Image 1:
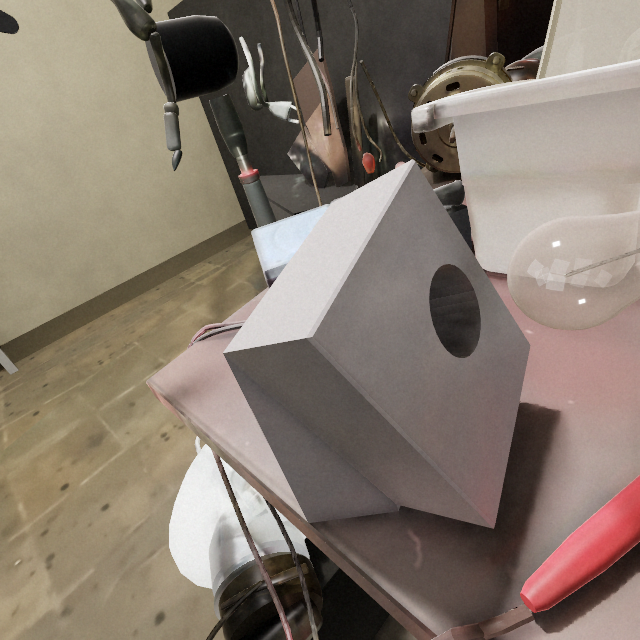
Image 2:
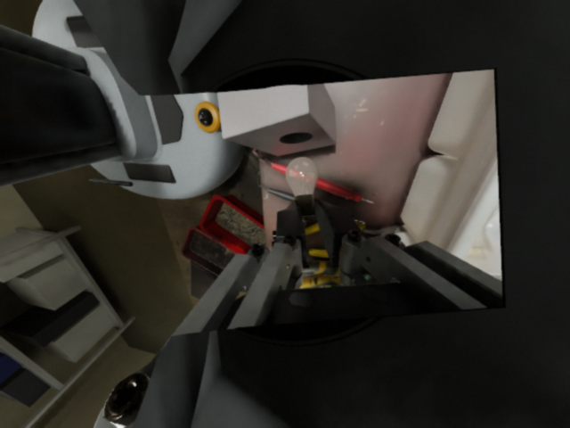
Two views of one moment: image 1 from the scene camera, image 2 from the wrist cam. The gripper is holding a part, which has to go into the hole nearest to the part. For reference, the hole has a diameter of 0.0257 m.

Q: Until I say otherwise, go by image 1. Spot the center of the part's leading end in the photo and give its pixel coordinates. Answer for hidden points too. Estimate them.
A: (514, 292)

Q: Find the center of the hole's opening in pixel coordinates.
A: (456, 310)

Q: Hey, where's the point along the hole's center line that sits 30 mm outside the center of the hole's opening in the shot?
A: (584, 287)

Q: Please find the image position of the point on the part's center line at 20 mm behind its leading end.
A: (607, 261)

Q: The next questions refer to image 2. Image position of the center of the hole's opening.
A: (295, 138)

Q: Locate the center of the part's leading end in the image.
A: (300, 158)

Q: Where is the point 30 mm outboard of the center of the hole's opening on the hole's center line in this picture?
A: (299, 178)

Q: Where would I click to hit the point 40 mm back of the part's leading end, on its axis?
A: (305, 209)

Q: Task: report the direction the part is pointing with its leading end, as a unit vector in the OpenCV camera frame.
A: [-0.09, -1.00, 0.03]

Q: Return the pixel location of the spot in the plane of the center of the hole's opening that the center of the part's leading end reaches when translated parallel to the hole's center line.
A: (299, 137)

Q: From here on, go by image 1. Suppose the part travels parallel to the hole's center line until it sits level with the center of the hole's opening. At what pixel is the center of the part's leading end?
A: (459, 303)

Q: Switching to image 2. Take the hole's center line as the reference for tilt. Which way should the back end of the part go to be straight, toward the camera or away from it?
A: Away from the camera, by 8°.

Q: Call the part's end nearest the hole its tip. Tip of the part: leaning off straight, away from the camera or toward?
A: Away

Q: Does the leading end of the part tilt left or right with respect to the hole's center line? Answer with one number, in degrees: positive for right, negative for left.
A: -1

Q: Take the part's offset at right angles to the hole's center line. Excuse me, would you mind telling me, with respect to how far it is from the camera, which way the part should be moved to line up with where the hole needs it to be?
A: Farther from the camera

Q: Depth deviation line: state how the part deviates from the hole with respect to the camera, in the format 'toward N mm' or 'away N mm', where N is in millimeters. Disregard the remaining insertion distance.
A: toward 1.1 mm

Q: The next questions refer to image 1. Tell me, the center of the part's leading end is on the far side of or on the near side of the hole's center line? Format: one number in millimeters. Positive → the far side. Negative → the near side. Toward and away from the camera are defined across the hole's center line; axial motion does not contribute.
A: 1.9

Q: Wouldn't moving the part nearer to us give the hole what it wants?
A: Yes
